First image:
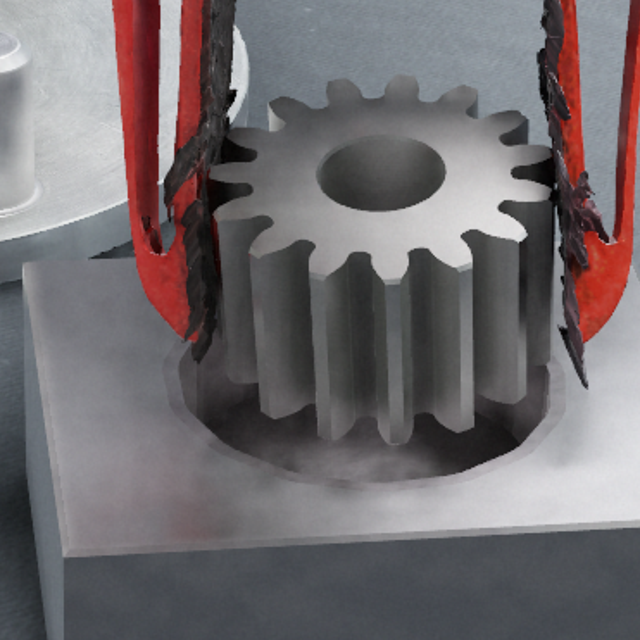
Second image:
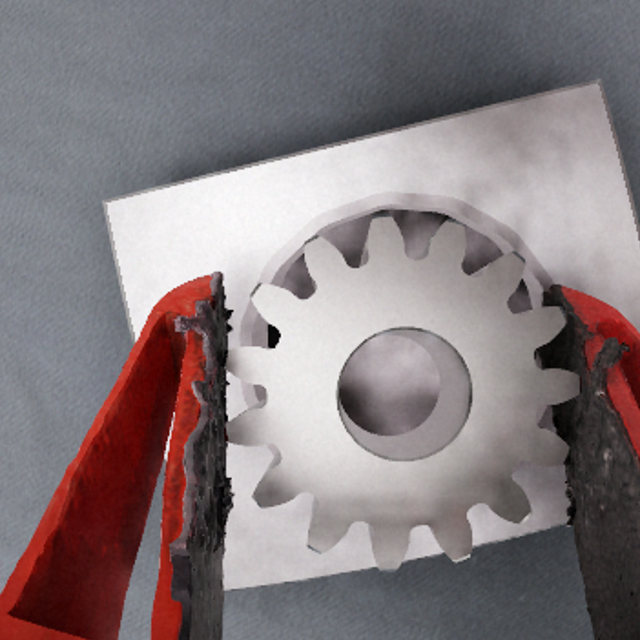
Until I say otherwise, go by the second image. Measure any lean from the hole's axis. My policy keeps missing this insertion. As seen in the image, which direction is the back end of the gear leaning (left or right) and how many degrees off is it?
Right, 4 degrees

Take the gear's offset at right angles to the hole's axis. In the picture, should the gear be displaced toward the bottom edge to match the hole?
No

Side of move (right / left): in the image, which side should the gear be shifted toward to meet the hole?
Right

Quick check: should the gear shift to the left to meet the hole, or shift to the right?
It should shift to the right.

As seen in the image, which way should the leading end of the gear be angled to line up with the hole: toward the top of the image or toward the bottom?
top

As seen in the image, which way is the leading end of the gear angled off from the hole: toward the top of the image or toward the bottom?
bottom
